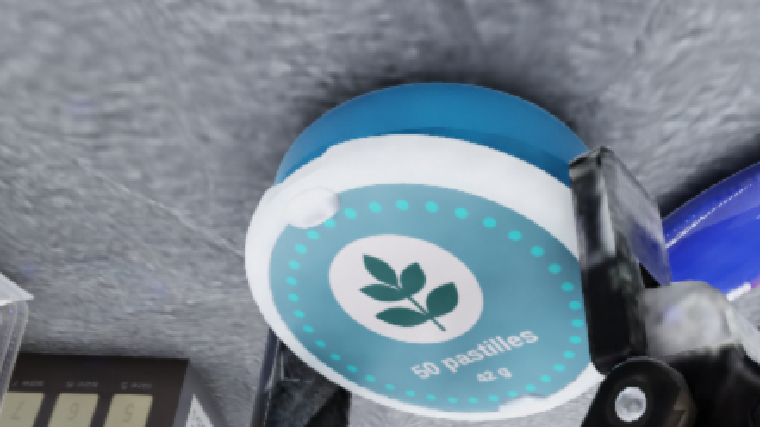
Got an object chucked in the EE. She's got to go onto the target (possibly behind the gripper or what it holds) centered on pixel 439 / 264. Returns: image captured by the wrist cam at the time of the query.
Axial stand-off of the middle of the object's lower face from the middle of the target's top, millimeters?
14 mm
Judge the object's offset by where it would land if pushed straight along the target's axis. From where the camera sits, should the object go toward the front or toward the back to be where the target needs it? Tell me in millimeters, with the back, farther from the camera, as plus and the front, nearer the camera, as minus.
+6 mm
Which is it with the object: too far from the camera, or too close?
Too close to the camera, 6 mm.
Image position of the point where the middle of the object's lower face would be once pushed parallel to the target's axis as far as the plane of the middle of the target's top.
(437, 247)
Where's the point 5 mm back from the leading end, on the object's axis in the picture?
(431, 317)
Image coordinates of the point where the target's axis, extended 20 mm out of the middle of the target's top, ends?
(438, 341)
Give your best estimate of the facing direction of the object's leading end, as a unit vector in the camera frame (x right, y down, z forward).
[0.17, -0.72, 0.67]
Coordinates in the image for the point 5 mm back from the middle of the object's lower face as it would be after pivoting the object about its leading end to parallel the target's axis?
(436, 319)
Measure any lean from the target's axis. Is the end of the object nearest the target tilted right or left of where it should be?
right
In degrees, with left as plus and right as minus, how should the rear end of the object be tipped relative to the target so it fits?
-10°
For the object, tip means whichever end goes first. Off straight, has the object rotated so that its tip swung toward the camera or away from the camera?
Away from the camera
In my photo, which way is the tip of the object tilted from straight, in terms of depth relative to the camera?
Away from the camera
